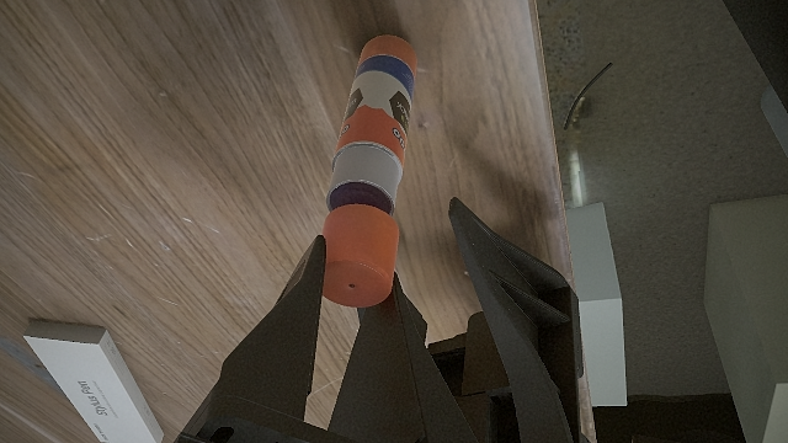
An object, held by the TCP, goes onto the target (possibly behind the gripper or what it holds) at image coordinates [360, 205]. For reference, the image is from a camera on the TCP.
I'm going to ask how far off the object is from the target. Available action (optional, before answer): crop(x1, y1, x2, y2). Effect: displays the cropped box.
crop(280, 160, 470, 350)
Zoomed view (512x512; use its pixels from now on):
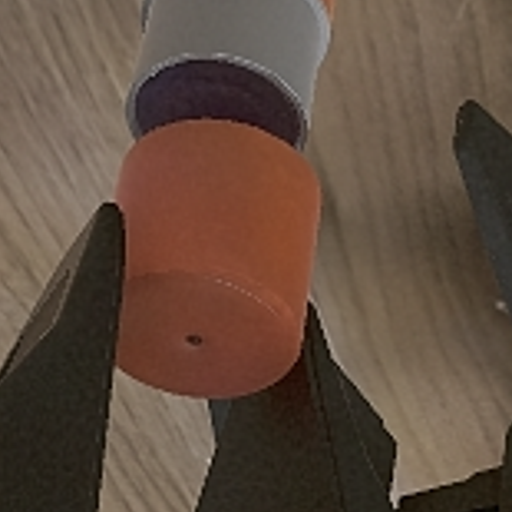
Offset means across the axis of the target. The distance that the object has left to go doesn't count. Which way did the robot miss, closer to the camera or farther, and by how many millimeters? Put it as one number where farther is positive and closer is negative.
+5.7 mm
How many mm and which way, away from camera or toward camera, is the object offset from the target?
5.7 mm away from the camera.
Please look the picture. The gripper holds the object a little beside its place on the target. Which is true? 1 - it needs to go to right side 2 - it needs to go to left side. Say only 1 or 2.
2
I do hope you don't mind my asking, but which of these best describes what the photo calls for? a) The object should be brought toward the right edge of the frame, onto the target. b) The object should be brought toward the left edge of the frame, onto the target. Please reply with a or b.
b
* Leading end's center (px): (219, 190)
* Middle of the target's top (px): (216, 123)
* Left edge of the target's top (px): (124, 105)
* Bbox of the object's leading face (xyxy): [118, 118, 321, 257]
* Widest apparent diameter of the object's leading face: 204 px
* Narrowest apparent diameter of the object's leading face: 136 px
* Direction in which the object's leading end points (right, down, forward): [0.09, -0.73, 0.68]
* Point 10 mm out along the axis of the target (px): (205, 178)
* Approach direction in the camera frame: [0.10, -0.72, 0.69]
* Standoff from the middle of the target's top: 6.6 mm
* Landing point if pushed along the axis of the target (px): (226, 155)
